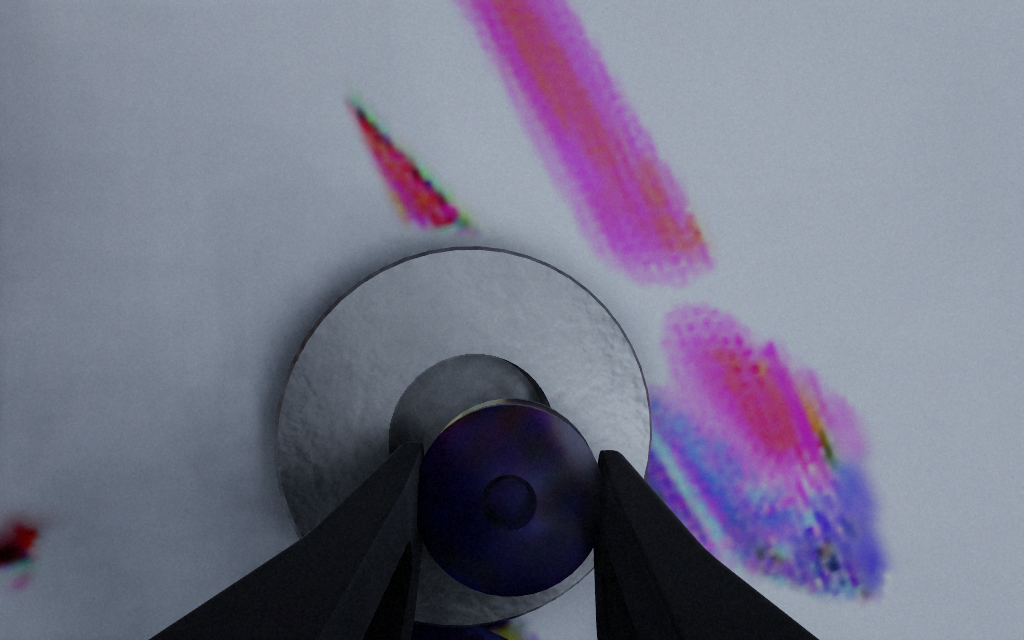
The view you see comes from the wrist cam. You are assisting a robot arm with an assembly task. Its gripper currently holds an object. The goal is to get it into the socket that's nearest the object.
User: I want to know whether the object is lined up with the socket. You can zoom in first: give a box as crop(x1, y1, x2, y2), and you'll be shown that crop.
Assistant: crop(280, 220, 700, 640)
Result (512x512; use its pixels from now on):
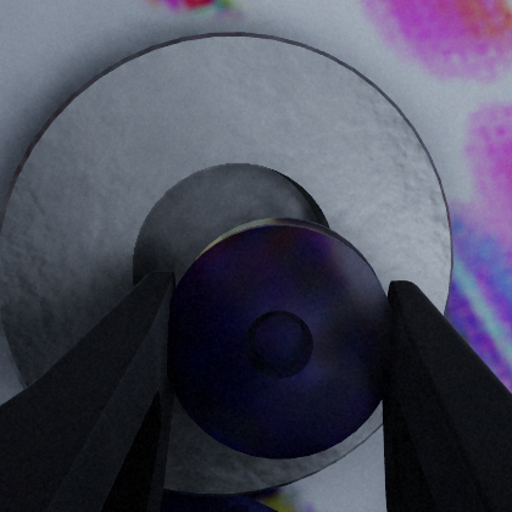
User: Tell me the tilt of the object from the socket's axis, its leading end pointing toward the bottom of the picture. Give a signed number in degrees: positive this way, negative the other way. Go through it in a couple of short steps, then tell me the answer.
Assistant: Leading end at x=281, y=322
10 mm back along its center line: x=279, y=341
If it were straight, that would be at x=299, y=342
The difference has a component of 1.7 px toward the top of the picture
At about 8.35 px/mm, that's 1.7 / 8.35 = 0.2 mm
Its rear end leans asin(0.2 / 10) = 1° that way, so its leading end points toward the bottom of the picture
Final answer: 1
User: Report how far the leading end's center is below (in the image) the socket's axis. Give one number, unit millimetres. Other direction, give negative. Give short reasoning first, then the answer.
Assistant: Leading end at x=281, y=322, socket at x=236, y=266
Gap along the axis ≈ 8.0 mm
Pushed straight in, it lands at x=268, y=308
Its miss has a component of 44.3 px toward the bottom of the picture
Scale that way ≈ 7.22 px/mm
Offset = 44.3 / 7.22 = 6.1 mm
Final answer: 6.1
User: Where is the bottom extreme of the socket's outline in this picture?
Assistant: x=236, y=368
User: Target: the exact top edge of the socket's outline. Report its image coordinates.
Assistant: x=236, y=163
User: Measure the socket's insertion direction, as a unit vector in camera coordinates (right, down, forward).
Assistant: [-0.22, -0.02, 0.98]
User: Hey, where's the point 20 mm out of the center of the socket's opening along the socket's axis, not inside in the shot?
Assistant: x=266, y=296
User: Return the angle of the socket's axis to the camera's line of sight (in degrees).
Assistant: 14 deg
